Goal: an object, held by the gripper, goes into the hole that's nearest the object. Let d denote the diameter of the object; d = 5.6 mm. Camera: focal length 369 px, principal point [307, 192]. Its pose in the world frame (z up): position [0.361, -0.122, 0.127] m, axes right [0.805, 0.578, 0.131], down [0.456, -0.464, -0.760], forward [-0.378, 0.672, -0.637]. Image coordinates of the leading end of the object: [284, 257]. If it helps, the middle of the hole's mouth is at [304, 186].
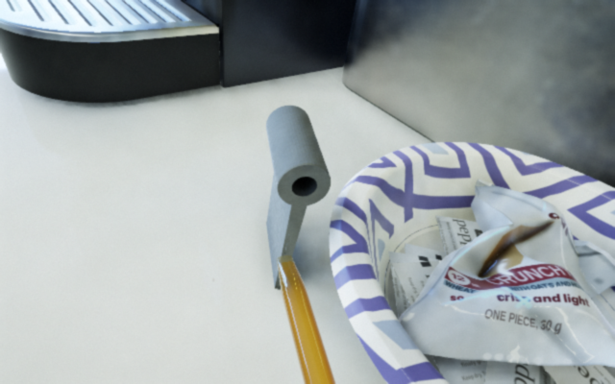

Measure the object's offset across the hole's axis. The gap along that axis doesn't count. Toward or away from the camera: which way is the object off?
Toward the camera
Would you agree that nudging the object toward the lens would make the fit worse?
Yes
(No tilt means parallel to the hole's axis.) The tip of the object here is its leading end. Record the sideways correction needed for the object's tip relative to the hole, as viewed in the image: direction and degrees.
Right, 5°
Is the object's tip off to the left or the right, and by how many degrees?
The left, 5°
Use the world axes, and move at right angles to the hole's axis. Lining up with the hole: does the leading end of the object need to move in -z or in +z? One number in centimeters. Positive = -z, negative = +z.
0.1
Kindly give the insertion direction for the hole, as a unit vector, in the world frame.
[-0.72, 0.70, 0.00]
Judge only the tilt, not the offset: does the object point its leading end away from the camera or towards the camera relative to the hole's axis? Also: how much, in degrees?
towards, 1°
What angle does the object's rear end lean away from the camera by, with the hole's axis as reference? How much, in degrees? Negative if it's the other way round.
1
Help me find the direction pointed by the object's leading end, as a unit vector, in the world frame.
[-0.78, 0.63, 0.00]
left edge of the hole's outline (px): [291, 189]
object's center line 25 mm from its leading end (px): [312, 358]
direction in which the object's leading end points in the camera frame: [-0.26, -0.65, 0.72]
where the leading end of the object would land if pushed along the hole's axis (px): [272, 185]
